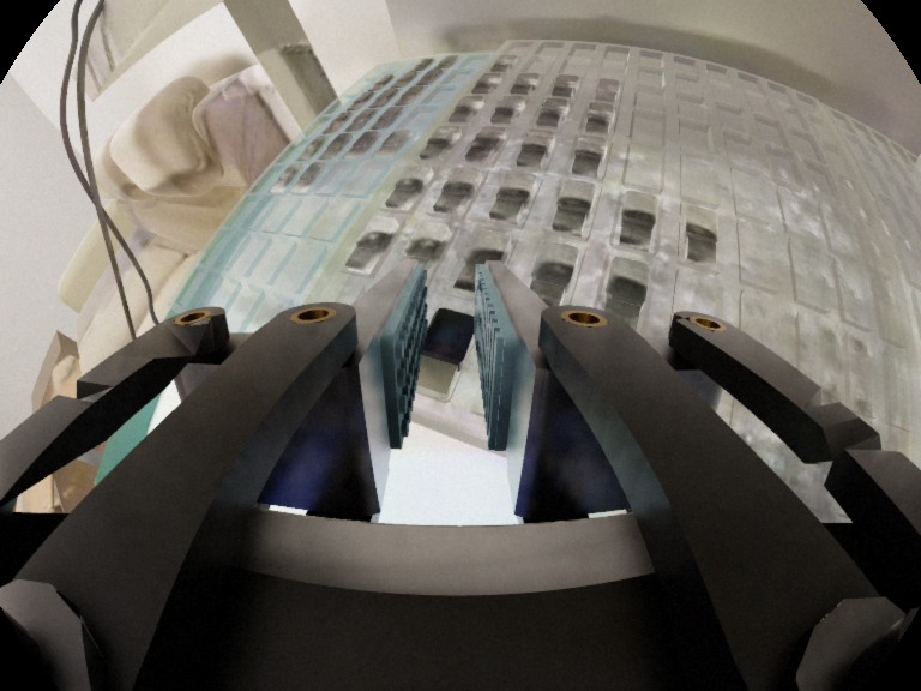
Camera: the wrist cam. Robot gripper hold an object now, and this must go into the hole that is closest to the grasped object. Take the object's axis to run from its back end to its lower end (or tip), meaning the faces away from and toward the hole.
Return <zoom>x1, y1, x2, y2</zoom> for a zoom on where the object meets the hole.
<zoom>330, 210, 570, 450</zoom>
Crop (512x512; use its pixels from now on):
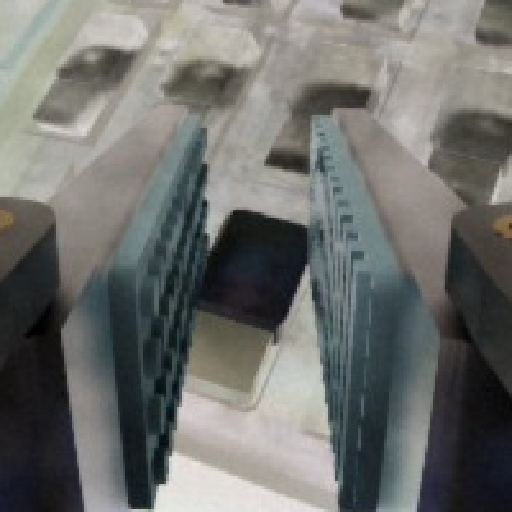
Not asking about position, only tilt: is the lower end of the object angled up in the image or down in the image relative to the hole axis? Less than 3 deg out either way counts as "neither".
down
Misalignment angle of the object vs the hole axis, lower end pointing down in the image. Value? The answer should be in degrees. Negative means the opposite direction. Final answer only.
+5.8
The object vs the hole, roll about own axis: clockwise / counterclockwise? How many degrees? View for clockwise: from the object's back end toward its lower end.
counterclockwise, 5.6 deg
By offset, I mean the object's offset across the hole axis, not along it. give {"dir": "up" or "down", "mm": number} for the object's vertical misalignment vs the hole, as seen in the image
{"dir": "down", "mm": 5.5}
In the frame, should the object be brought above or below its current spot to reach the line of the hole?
Above
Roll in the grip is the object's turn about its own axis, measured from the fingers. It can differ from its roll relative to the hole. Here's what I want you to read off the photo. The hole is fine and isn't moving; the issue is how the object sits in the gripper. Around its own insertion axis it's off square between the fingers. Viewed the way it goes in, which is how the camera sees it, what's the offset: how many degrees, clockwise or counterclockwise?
18.3 degrees clockwise
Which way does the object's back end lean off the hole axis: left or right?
right
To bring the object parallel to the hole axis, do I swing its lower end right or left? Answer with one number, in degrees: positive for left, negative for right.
-14.4
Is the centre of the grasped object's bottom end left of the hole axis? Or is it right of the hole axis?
right
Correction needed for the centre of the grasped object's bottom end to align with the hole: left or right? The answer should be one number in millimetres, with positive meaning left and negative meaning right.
+2.4
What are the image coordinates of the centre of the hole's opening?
(238, 296)
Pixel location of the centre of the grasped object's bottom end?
(244, 314)
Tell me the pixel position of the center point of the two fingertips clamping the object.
(258, 192)
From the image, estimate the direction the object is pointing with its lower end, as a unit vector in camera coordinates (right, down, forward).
[-0.01, 0.52, 0.85]
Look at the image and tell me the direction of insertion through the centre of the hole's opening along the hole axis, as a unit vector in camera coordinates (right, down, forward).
[0.24, 0.42, 0.88]
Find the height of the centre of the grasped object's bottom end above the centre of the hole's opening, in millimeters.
4.9 mm
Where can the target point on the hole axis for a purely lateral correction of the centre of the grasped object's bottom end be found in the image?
(229, 283)
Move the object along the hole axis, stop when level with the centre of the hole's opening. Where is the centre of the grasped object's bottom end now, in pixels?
(252, 327)
